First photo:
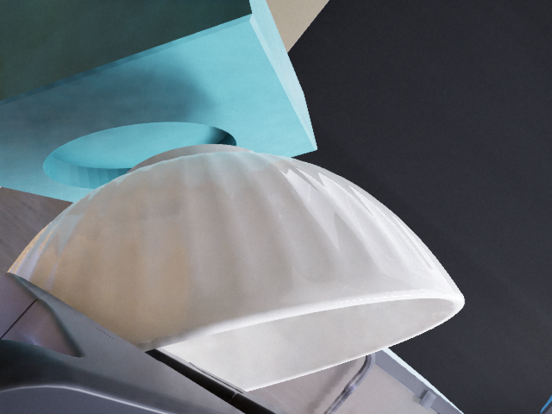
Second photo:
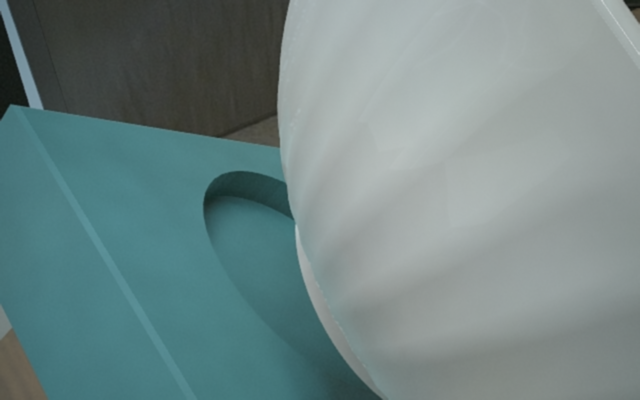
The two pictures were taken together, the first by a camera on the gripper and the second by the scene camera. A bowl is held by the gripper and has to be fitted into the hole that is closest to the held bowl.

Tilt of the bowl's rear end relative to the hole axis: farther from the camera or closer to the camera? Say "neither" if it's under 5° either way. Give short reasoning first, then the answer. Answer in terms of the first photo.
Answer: If it were straight, the bowl would be seen about 76° from end-on
It's seen about 61° from end-on
Its rear end leans 76 - 61 = 15° closer to the camera, so its leading end points farther from the camera
Final answer: Closer
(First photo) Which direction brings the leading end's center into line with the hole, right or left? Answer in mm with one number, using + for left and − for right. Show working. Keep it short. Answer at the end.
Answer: Leading end at (196,190), hole at (146,161)
Gap along the axis ≈ 24.9 mm
Pushed straight in, it lands at (184,126)
Its miss has a component of 43.3 px right
Scale that way ≈ 2.55 px/mm
Offset = 43.3 / 2.55 = 17.0 mm
Final answer: 17.0
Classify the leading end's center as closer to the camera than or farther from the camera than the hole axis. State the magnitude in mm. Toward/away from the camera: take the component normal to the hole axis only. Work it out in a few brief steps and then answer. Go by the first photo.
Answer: The first photo: leading end at (196,190), hole at (146,161)
The second photo: leading end at (391,286), hole at (322,270)
Let g be the gap along the axis, d the offset away from the first photo's camera, and s the offset to the right in the first photo
s ≈ 17.0 mm
In the first photo it looks 12.8 mm out along the axis: 0.94 g + 0.33 d - 0.01 s = 12.8
In the second photo it looks 12.9 mm across the axis (right is positive): -0.75 d - 0.66 s = 12.9
Solving: g = 25.1 mm, d = -32.2 mm
Final answer: 32.2 mm closer
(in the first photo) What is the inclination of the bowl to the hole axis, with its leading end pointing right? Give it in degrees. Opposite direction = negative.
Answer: 1
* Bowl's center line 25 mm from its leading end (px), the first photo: (208,254)
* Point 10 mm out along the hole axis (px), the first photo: (150,183)
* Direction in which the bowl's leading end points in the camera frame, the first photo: [-0.24, -0.87, 0.42]
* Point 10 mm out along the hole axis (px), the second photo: (345,247)
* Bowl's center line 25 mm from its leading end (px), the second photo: (489,232)
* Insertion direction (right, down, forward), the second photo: [-0.63, 0.69, 0.36]
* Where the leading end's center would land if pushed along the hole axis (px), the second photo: (318,356)
